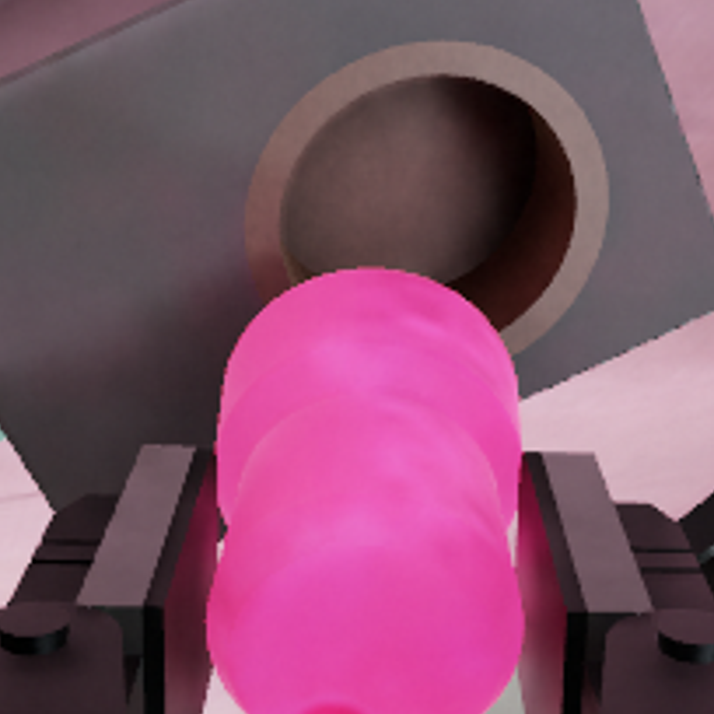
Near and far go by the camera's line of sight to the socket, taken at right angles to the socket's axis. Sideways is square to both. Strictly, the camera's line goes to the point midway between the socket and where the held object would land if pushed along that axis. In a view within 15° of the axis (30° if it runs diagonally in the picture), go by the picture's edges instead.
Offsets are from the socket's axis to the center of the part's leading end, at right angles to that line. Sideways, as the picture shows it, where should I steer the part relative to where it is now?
Further right
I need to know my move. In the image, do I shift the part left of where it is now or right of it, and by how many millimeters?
Right of it, 14 mm
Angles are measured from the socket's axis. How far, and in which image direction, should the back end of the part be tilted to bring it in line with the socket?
10° to the right
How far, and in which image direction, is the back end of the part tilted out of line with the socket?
10° to the left
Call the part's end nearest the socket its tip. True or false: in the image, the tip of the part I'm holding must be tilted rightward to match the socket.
False
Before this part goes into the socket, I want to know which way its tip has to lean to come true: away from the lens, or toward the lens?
Toward the lens
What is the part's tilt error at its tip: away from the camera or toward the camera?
The tip is off by 5° away from the camera.
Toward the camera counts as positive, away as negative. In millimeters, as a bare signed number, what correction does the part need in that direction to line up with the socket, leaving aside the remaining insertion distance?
10
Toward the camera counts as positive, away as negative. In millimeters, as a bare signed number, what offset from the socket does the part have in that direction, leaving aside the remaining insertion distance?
-10
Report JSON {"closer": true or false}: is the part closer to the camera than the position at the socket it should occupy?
{"closer": false}
